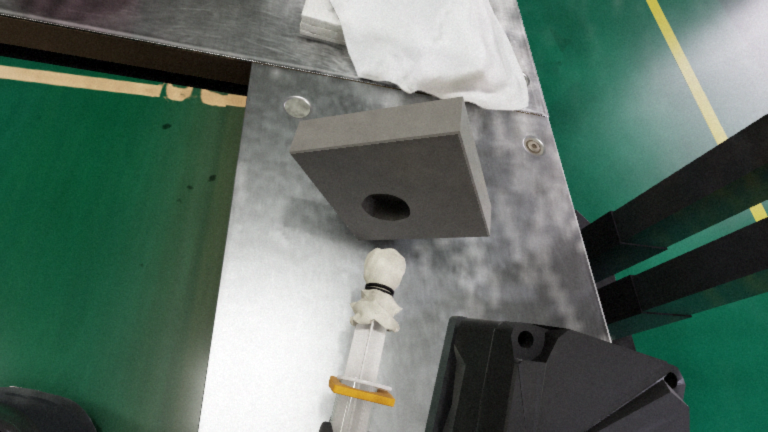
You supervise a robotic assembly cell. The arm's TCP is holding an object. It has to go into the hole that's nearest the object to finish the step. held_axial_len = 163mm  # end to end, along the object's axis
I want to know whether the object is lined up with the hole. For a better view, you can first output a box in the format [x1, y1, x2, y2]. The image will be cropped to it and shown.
[250, 130, 530, 410]
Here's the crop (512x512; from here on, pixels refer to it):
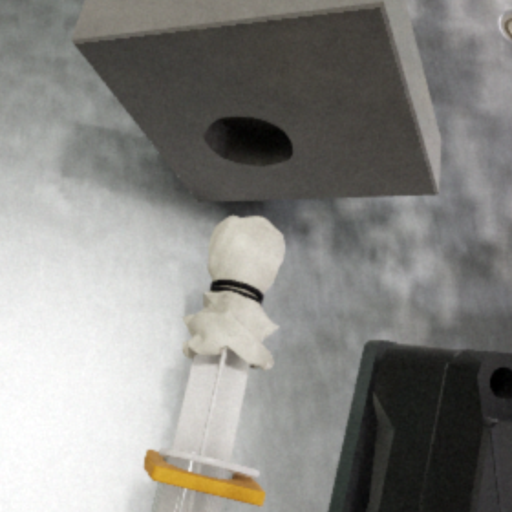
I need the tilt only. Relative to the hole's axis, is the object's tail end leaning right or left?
left
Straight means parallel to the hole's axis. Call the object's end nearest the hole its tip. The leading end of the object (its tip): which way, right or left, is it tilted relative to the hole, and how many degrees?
Right, 2°
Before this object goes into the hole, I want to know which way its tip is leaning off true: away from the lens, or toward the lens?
Toward the lens
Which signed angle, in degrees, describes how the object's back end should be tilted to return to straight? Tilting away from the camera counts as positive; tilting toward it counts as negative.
-7°
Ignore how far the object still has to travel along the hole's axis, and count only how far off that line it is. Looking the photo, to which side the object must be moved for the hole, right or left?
Left
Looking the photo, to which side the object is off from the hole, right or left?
Right
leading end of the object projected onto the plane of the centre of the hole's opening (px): (267, 145)
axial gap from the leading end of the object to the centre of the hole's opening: 23.4 mm
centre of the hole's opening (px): (249, 142)
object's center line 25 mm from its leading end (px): (233, 314)
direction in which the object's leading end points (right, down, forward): [0.21, -0.89, 0.40]
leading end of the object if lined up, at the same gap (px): (234, 217)
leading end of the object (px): (254, 221)
